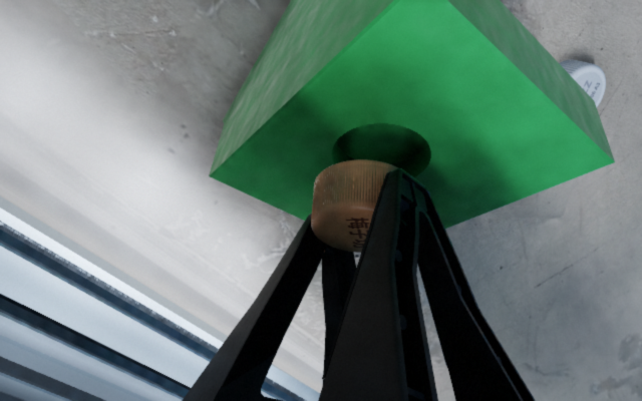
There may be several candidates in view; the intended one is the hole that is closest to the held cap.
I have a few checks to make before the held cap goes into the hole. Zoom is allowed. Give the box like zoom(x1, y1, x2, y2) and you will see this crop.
zoom(250, 70, 460, 280)
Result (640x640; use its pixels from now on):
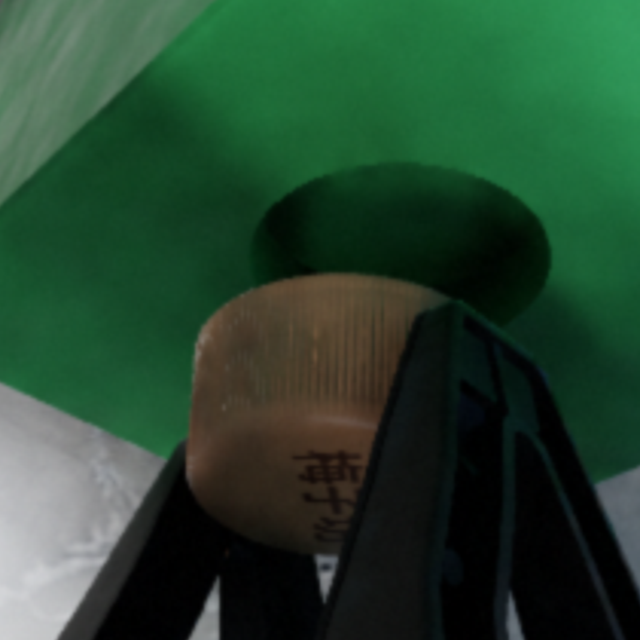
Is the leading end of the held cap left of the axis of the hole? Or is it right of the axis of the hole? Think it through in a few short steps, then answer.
Leading end at (344, 361), hole at (397, 266)
Gap along the axis ≈ 15.3 mm
Pushed straight in, it lands at (351, 242)
Its miss has a component of 47.1 px left
Scale that way ≈ 9.36 px/mm
Offset = 47.1 / 9.36 = 5.0 mm
Answer: Left
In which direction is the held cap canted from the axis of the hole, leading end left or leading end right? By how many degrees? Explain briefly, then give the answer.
Leading end at (344, 361)
10 mm back along its center line: (342, 449)
If it were straight, that would be at (340, 448)
The difference has a component of 2.1 px right
At about 10.44 px/mm, that's 2.1 / 10.44 = 0.2 mm
Its back end leans asin(0.2 / 10) = 1° that way, so its leading end points left
Answer: 1° left
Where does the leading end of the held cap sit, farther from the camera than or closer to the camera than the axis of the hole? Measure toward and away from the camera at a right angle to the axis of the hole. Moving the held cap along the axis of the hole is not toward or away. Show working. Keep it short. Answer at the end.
Leading end at (344, 361), hole at (397, 266)
Gap along the axis ≈ 15.3 mm
Pushed straight in, it lands at (351, 242)
Its miss has a component of 22.2 px closer to the camera
Scale that way ≈ 5.89 px/mm
Offset = 22.2 / 5.89 = 3.8 mm
Answer: Closer
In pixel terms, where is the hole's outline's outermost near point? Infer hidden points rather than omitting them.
(404, 162)
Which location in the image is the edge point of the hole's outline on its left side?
(249, 261)
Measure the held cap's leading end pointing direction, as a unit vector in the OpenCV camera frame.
[0.08, -0.86, 0.51]
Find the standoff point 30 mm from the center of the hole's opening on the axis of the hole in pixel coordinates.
(390, 512)
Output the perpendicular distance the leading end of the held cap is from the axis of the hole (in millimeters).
6.3
